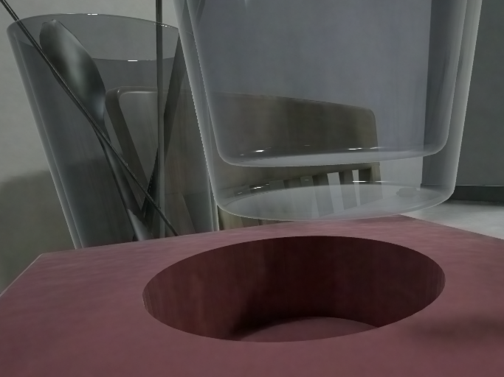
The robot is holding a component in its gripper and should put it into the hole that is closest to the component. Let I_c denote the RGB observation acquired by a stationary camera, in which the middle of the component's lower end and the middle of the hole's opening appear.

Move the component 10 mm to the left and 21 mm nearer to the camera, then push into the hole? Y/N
Yes. It's already straight, so go ahead.
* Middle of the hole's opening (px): (295, 269)
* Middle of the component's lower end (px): (332, 198)
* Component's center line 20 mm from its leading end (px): (329, 121)
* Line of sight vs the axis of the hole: 71°
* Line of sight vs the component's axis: 81°
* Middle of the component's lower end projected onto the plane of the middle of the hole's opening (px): (333, 245)
